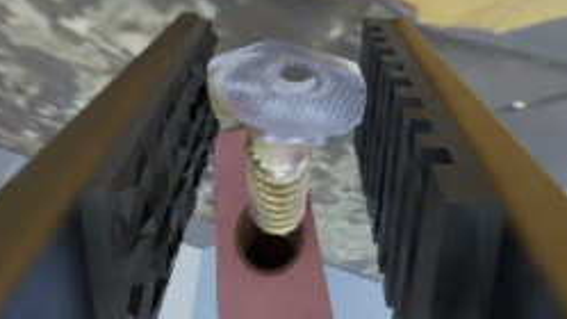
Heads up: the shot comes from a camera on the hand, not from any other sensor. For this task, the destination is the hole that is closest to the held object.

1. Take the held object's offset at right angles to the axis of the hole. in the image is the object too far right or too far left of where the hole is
too far right

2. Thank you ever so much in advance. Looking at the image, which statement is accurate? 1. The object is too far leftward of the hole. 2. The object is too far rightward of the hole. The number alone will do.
2

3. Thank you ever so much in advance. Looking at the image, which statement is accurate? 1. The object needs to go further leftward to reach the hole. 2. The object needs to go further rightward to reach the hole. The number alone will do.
1

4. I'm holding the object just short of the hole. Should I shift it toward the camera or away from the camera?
I should shift it away from the camera.
